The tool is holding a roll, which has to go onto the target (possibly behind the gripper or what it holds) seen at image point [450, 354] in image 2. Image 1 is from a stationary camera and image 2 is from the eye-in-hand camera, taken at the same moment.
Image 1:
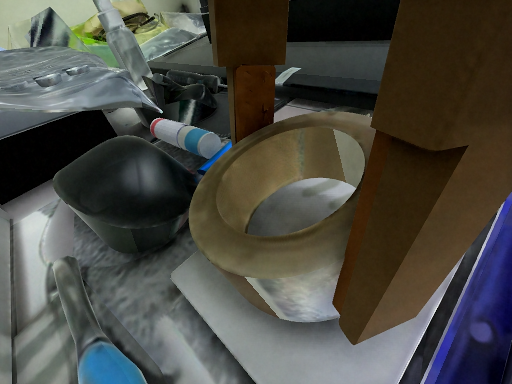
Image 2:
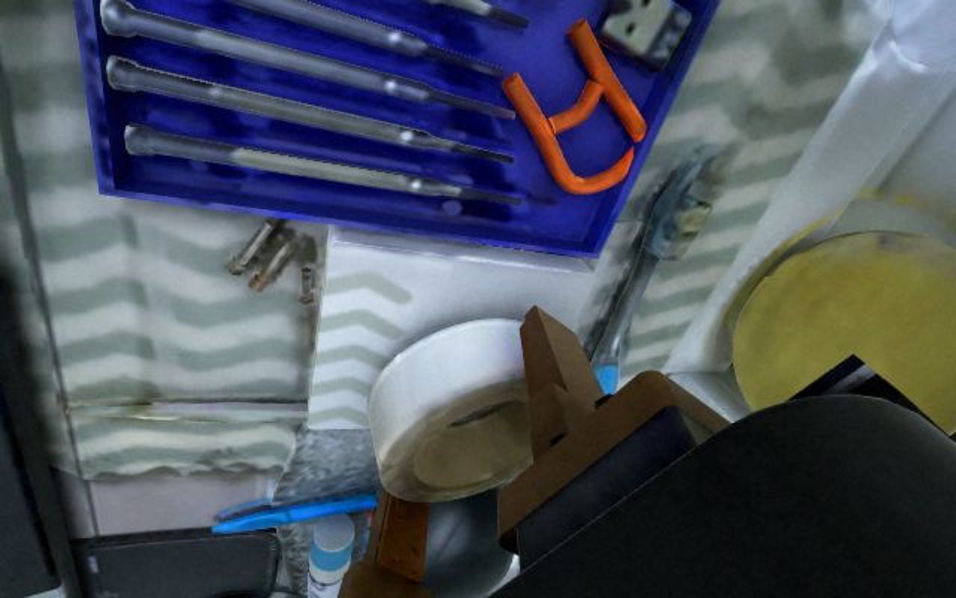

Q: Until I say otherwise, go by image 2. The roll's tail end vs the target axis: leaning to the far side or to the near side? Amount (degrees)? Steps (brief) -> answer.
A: If it were straight, the roll would be seen about 47° from end-on
It's seen about 57° from end-on
Its tail end leans 57 - 47 = 10° to the far side, so its leading end points to the near side
So: 10° to the far side

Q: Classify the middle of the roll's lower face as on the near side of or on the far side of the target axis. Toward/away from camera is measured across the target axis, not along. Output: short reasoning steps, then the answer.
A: Image 2: leading end at (462,387), target at (450,354)
Image 1: leading end at (304,222), target at (317,246)
Let g be the gap along the axis, d the offset away from image 2's camera, and s the offset to the right in image 2
s ≈ 0.4 mm
In image 2 it looks 9.8 mm out along the axis: 0.68 g + 0.73 d = 9.8
In image 1 it looks -2.6 mm across the axis (right is positive): -0.97 d - 0.23 s = -2.6
Solving: g = 11.6 mm, d = 2.6 mm
So: Far side

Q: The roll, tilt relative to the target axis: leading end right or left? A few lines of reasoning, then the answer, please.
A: Leading end at (462,387)
10 mm back along its center line: (473,416)
If it were straight, that would be at (471,414)
The difference has a component of 1.9 px right
At about 3.79 px/mm, that's 1.9 / 3.79 = 0.5 mm
Its tail end leans asin(0.5 / 10) = 3° that way, so its leading end points left
So: Left
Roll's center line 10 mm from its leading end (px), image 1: (294,198)
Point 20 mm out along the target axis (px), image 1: (311,200)
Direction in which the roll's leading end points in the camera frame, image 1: [0.39, 0.69, 0.61]
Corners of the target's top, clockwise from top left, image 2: (328,240), (600,274), (528,427), (305,431)
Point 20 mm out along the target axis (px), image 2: (466,403)
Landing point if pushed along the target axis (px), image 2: (453,360)
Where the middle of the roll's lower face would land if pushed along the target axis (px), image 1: (308,246)
